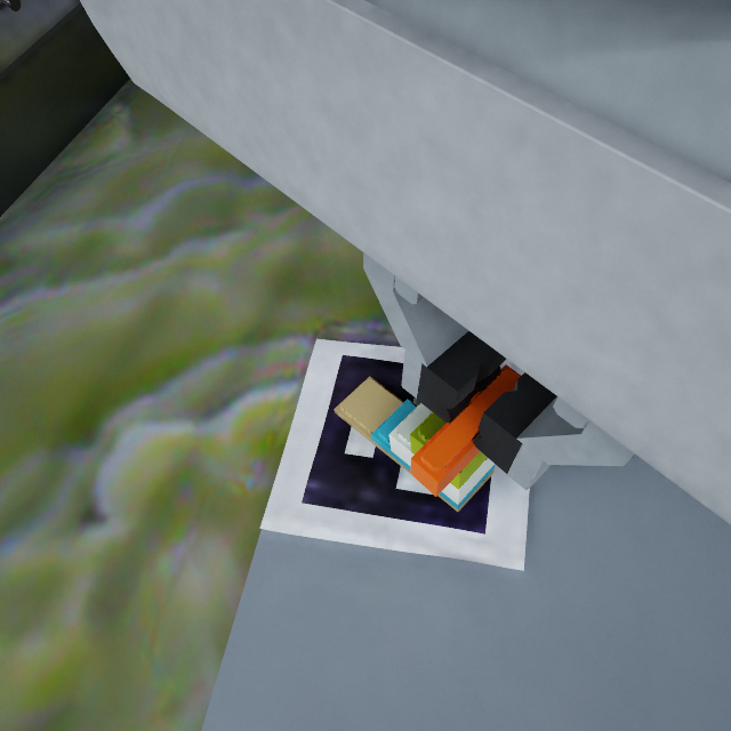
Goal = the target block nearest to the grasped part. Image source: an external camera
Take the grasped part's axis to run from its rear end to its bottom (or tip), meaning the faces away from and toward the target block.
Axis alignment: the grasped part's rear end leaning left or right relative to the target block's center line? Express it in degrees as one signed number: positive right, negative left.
3
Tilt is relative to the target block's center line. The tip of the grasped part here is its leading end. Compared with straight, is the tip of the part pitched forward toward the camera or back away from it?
The tip is pitched back away from the camera.
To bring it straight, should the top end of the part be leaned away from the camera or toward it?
Lean it 4 degrees away from the camera.
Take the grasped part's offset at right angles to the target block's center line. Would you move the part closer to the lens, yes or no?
No
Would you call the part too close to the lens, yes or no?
Yes
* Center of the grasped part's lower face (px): (469, 437)
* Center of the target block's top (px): (455, 428)
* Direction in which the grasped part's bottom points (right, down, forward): [0.06, 0.50, 0.86]
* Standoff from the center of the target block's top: 4.5 mm
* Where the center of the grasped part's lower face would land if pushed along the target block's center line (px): (468, 446)
